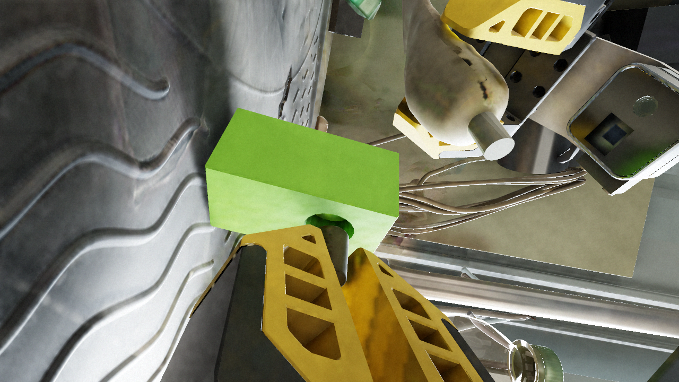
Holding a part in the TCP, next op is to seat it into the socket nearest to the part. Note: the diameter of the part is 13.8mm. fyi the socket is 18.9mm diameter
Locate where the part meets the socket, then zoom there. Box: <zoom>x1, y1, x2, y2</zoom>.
<zoom>260, 170, 380, 290</zoom>
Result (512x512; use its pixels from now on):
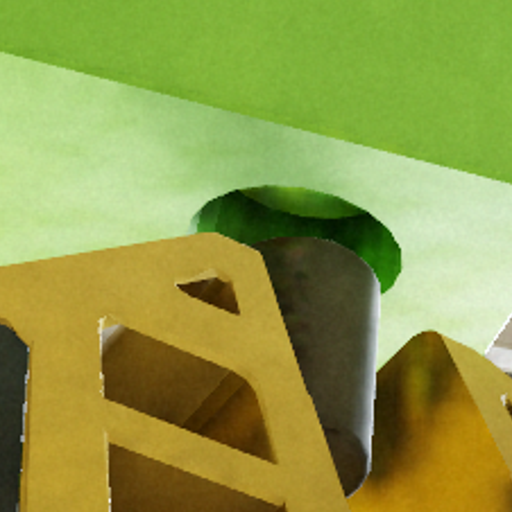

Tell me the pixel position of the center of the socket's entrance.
[294, 252]

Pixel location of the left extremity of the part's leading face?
[217, 279]

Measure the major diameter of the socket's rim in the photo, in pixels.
219 px

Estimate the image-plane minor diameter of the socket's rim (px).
123 px

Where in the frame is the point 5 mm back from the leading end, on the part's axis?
[296, 334]

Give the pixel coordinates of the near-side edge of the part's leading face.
[307, 232]

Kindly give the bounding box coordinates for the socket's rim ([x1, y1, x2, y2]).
[186, 185, 402, 312]

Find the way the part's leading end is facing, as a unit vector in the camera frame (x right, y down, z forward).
[0.03, -0.65, 0.76]

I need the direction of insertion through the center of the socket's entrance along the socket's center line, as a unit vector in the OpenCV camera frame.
[0.12, -0.74, 0.66]

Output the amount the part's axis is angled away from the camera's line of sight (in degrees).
49°

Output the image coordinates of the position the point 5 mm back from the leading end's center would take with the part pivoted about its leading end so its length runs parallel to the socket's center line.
[290, 339]

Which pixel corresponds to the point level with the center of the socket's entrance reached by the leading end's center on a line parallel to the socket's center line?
[305, 250]

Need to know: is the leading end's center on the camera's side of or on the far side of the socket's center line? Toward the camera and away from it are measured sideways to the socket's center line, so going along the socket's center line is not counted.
Camera's side

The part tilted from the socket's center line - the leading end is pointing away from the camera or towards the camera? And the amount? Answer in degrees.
Away, 9°

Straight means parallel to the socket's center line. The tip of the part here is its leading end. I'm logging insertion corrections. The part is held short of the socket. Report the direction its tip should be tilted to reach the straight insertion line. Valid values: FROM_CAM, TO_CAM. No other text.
TO_CAM

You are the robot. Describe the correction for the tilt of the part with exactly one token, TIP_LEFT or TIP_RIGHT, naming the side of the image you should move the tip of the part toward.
TIP_RIGHT
